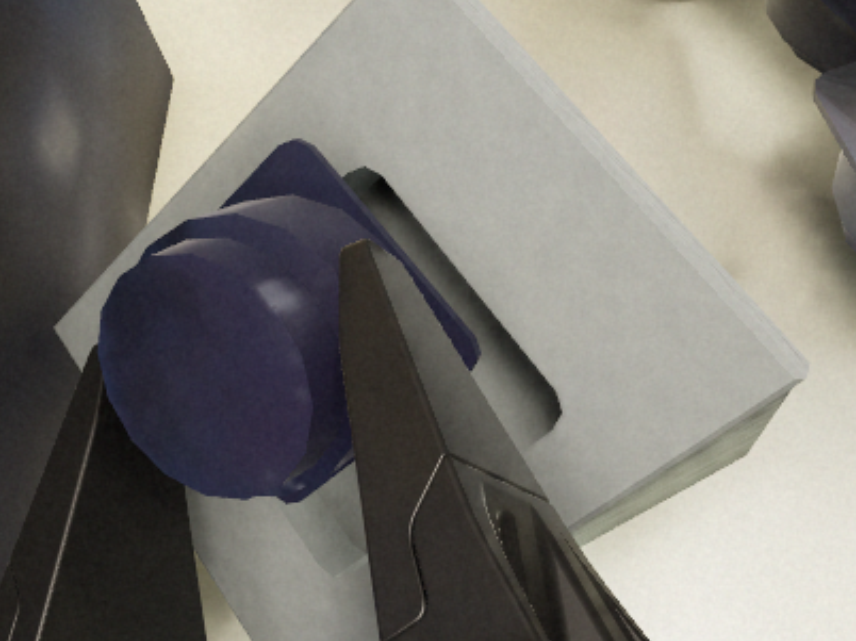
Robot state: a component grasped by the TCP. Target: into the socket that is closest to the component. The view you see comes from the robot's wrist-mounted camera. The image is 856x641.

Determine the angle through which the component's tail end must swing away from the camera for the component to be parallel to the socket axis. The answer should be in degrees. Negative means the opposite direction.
0
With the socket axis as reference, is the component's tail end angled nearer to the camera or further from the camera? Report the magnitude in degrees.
0°
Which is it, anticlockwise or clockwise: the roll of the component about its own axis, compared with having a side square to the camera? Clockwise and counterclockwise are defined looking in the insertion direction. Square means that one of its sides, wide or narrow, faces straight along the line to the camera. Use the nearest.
anticlockwise
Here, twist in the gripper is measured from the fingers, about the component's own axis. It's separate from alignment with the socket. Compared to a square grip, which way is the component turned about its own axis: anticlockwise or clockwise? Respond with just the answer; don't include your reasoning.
anticlockwise
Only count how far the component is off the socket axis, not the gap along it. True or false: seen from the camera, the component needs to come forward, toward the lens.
True
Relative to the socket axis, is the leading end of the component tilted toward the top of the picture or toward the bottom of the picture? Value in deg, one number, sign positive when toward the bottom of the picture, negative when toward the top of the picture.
-9
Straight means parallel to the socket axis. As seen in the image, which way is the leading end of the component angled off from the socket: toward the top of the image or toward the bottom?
top
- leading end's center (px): (296, 326)
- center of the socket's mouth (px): (348, 376)
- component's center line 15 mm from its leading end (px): (250, 351)
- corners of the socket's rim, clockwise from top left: (171, 346), (365, 155), (574, 414), (333, 586)
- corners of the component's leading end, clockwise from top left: (300, 128), (491, 355), (292, 507), (134, 302)
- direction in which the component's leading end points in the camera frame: [0.49, -0.20, 0.85]
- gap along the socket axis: 5 mm
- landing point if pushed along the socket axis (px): (310, 324)
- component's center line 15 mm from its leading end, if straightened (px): (245, 335)
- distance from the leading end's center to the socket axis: 10 mm
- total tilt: 9°
